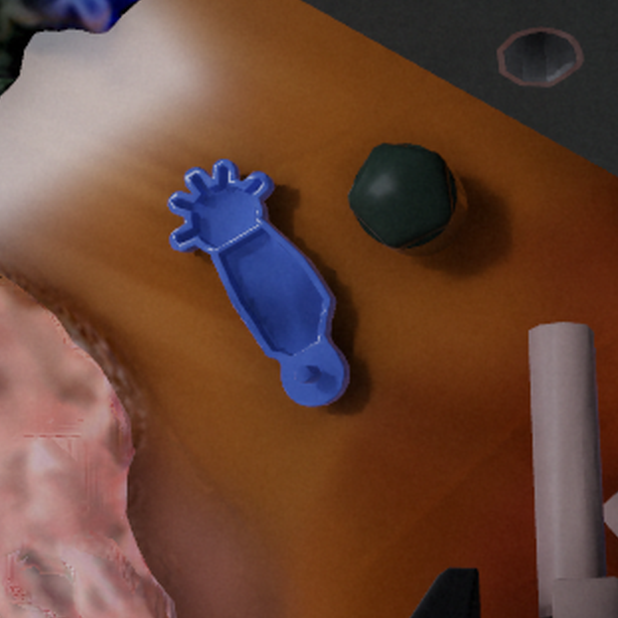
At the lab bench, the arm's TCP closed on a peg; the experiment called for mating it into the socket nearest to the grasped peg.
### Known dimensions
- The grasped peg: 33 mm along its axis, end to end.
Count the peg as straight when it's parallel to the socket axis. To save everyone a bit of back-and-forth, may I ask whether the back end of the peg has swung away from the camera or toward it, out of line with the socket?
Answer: Away

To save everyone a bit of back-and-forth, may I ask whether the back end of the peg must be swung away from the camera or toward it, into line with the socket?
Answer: Toward

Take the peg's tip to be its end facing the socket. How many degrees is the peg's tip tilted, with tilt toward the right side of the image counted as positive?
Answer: 2°

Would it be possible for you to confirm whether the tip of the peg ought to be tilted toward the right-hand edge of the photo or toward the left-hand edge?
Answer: It ought to be tilted toward the left-hand edge.

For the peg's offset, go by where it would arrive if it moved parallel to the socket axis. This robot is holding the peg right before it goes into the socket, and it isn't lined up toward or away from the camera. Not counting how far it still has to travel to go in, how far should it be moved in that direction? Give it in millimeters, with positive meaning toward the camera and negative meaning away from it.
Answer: +2.7 mm
